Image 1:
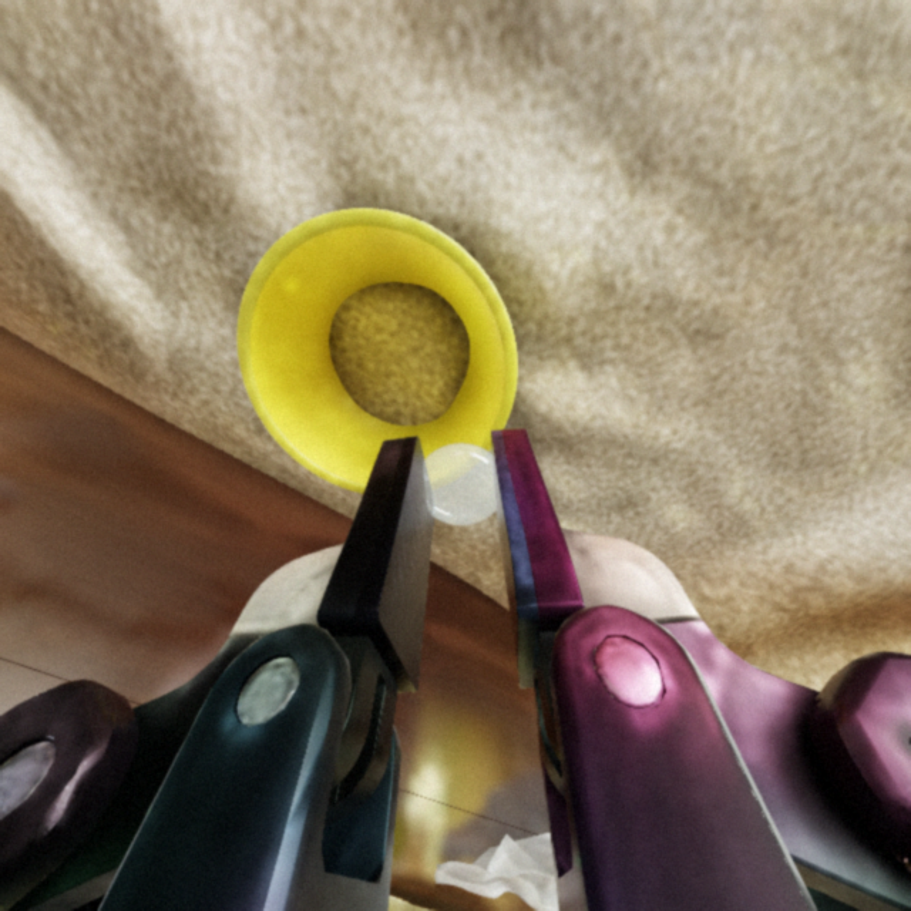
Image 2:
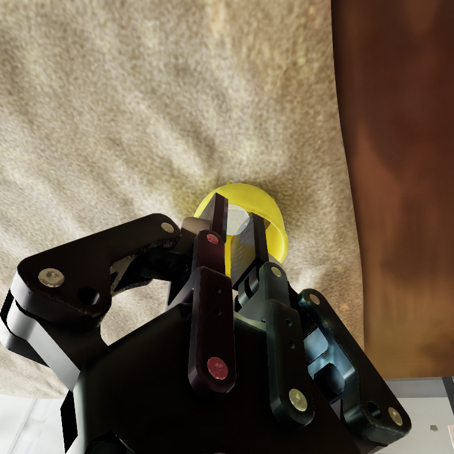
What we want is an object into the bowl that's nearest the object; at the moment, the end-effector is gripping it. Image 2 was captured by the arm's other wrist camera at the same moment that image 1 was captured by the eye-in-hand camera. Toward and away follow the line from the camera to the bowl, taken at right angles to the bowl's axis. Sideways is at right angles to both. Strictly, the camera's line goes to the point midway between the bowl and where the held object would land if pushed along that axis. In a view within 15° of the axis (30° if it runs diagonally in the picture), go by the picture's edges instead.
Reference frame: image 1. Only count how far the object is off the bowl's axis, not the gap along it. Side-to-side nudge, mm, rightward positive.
-24.4 mm
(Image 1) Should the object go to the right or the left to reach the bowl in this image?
The left
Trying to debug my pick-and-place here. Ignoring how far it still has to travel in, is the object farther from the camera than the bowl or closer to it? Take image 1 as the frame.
Farther
